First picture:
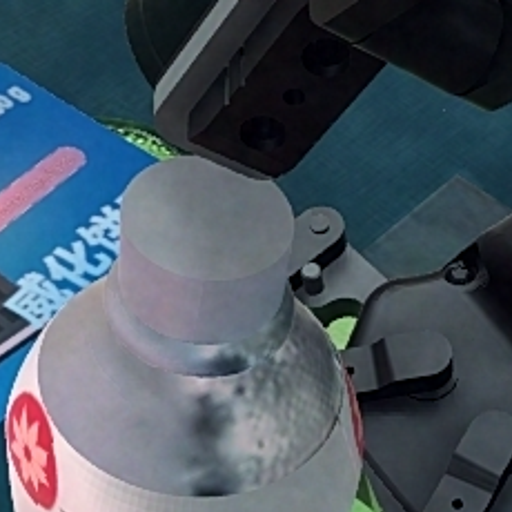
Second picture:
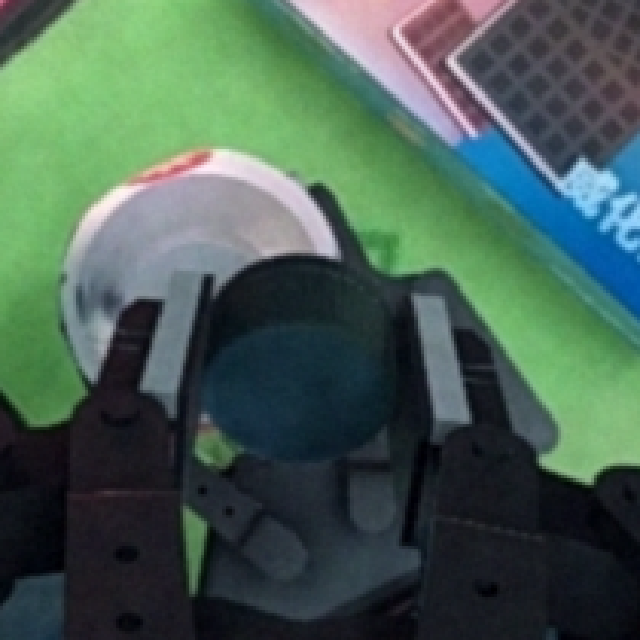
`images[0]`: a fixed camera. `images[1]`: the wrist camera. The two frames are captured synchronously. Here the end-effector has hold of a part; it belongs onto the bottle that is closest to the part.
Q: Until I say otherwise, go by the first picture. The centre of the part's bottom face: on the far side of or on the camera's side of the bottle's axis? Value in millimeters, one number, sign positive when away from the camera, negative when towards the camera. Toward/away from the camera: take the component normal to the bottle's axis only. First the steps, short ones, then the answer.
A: Leading end at x=209, y=68, bottle at x=208, y=215
Gap along the axis ≈ 14.1 mm
Pushed straight on, it lands at x=202, y=138
Its miss has a component of 75.4 px away from the camera
Scale that way ≈ 4.42 px/mm
Offset = 75.4 / 4.42 = 17.1 mm
So: +17.1
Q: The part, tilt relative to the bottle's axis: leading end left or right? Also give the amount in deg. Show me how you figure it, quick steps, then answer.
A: Leading end at x=209, y=68
10 mm back along its center line: x=249, y=29
If it were straight, that would be at x=214, y=14
The difference has a component of 36.4 px right
At about 6.81 px/mm, that's 36.4 / 6.81 = 5.3 mm
Its back end leans asin(5.3 / 10) = 32° that way, so its leading end points left
So: left, 32°
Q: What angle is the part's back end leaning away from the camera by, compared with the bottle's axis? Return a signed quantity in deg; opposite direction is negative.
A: -1
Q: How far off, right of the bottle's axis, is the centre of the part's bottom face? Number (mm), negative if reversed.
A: -2.1
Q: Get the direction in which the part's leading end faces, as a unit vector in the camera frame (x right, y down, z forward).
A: [-0.70, 0.40, 0.59]
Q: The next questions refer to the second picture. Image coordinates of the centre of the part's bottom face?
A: x=301, y=328
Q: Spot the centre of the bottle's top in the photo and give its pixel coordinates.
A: x=200, y=315
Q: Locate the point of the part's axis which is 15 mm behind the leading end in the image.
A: x=298, y=387
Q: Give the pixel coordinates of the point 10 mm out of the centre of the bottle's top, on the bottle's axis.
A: x=200, y=321
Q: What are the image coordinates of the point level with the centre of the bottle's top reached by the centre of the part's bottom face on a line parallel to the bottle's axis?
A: x=295, y=318
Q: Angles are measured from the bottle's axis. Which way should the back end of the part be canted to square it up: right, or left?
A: It should be canted right.
